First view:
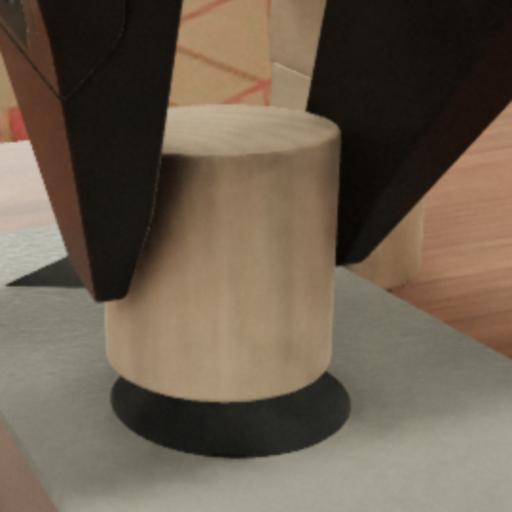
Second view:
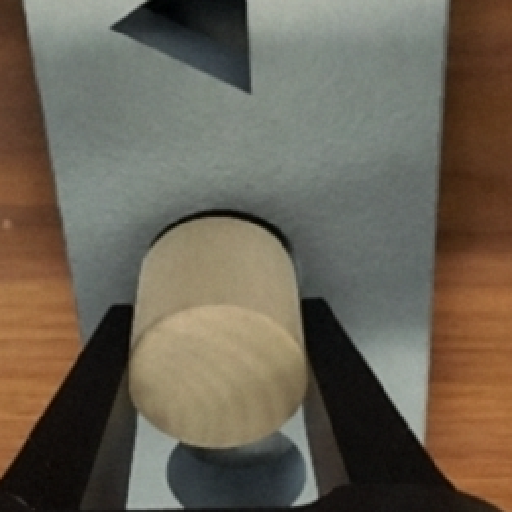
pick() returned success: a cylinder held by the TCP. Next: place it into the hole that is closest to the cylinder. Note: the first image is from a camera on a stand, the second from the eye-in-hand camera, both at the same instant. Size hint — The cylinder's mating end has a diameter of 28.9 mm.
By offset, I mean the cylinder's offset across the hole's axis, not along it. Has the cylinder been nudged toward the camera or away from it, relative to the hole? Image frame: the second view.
Toward it
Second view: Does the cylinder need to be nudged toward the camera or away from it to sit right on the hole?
Away from it
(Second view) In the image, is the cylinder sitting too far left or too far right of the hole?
Left
